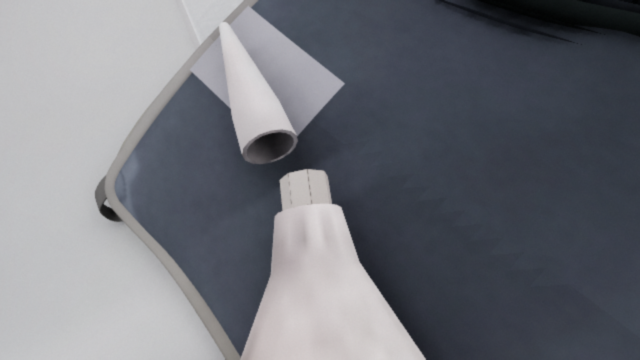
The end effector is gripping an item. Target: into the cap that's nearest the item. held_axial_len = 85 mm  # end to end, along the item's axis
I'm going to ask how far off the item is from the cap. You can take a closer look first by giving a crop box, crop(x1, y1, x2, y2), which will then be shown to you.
crop(120, 10, 470, 360)
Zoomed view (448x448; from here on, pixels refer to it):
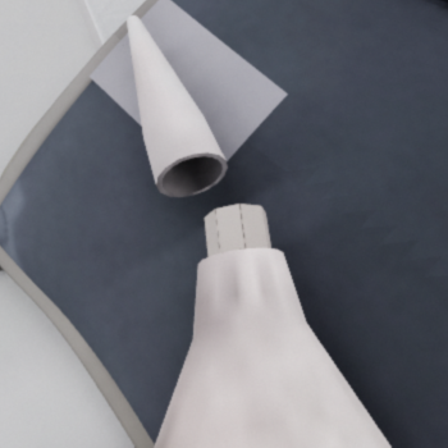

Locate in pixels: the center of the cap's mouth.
[192, 176]

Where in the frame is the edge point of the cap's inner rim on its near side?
[185, 160]

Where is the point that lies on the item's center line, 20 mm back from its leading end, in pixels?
[249, 322]

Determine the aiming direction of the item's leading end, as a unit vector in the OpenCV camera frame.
[-0.14, -0.93, 0.33]

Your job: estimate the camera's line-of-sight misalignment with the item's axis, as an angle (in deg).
70

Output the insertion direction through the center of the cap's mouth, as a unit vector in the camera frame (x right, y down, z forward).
[-0.37, -0.85, 0.38]

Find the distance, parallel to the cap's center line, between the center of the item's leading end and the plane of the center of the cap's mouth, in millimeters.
13.8 mm

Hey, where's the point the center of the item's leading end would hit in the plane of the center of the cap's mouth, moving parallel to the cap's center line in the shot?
[211, 158]

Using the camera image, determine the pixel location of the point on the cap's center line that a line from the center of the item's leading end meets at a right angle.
[214, 232]

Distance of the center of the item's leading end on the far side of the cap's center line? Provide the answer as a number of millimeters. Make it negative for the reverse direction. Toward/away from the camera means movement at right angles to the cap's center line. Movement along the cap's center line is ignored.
-3.9

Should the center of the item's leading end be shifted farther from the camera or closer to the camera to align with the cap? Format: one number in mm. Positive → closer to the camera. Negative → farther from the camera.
-3.9

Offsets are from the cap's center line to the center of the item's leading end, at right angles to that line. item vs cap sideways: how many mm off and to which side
5.1 mm, right

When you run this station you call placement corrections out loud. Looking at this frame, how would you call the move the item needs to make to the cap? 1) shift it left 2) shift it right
1

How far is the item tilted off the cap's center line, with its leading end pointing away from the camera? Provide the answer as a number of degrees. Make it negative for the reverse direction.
-4

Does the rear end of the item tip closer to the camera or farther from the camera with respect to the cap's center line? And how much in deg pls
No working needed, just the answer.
4 degrees farther

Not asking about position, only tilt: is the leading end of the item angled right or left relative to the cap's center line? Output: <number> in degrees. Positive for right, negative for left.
14

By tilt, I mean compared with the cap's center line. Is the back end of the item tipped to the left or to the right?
left
